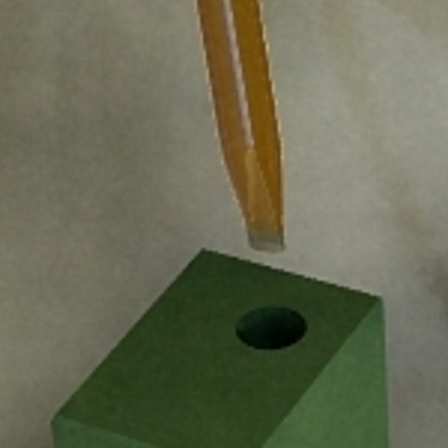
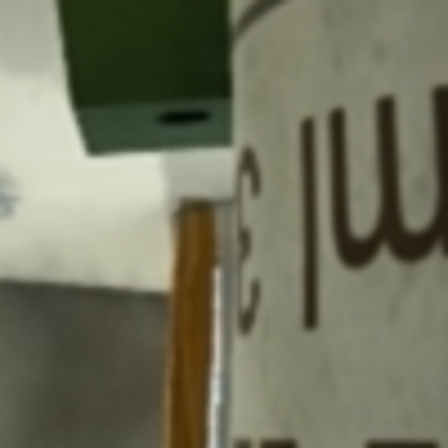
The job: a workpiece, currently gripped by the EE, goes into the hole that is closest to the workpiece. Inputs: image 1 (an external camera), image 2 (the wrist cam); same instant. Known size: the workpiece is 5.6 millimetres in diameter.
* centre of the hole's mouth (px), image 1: [271, 327]
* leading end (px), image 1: [267, 247]
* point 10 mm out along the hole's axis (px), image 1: [265, 241]
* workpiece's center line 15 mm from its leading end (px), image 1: [243, 102]
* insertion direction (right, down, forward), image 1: [0.08, 0.82, 0.57]
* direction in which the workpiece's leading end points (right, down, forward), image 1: [0.16, 0.87, 0.46]
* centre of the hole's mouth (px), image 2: [183, 117]
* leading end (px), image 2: [197, 198]
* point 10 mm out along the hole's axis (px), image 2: [193, 198]
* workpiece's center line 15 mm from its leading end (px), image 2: [194, 321]
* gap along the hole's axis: 9.9 mm
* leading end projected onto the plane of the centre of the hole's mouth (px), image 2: [187, 118]
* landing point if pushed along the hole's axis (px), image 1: [273, 332]

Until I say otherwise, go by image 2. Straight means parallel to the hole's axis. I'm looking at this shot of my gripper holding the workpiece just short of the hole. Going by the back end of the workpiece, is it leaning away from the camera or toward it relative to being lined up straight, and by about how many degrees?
Toward the camera, 4°

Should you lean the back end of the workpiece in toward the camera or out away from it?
away

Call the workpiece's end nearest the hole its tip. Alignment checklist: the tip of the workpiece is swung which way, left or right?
right

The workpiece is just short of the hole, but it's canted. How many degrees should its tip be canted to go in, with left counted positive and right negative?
+7°
